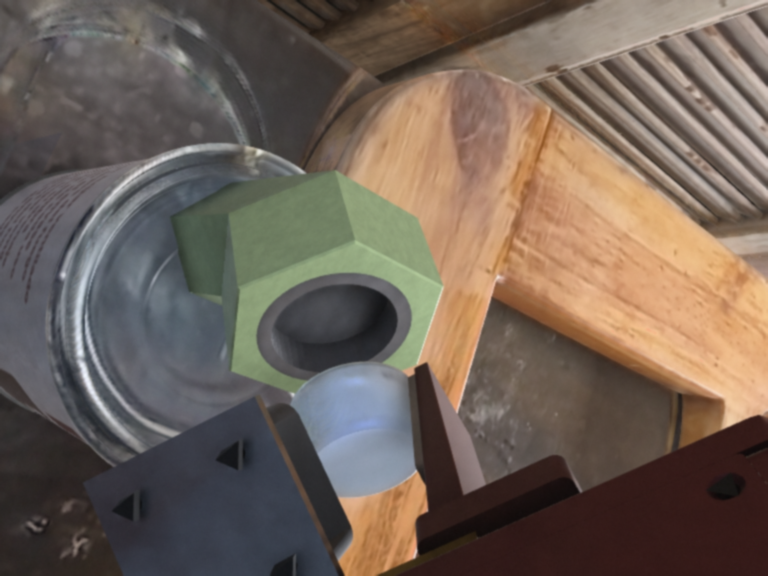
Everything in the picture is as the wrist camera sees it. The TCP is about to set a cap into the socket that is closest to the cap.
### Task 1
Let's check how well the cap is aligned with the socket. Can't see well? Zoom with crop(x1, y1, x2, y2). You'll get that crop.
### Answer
crop(180, 230, 470, 520)
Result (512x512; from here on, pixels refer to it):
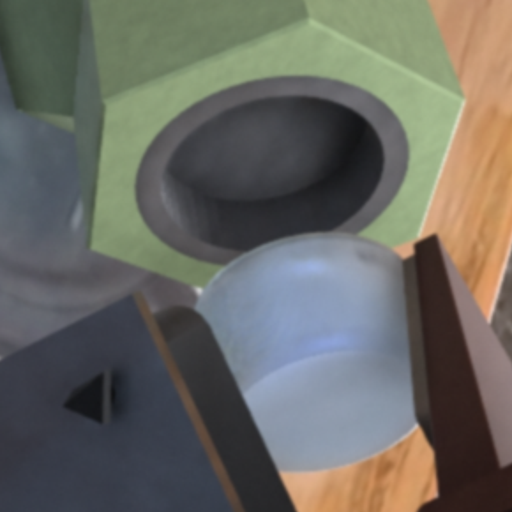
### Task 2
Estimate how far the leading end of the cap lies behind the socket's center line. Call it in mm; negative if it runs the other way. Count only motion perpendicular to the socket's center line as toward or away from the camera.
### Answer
5.4
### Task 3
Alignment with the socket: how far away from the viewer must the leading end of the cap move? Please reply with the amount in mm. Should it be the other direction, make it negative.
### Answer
-5.4
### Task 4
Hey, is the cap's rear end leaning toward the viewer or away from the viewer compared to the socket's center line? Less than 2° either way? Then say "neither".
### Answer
neither
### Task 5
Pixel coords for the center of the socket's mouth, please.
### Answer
(274, 177)
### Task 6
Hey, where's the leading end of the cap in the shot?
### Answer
(304, 308)
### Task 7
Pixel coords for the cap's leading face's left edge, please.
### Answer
(193, 334)
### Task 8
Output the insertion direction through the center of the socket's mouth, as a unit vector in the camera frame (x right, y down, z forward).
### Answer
[-0.21, -0.69, 0.69]
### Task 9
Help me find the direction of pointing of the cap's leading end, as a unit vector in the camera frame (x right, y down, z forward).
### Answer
[-0.21, -0.68, 0.70]
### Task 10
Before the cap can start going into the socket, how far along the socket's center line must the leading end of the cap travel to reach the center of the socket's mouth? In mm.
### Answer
19.9 mm
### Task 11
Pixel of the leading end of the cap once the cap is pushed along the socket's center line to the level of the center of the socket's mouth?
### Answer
(280, 201)
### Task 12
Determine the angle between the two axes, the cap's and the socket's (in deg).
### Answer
1
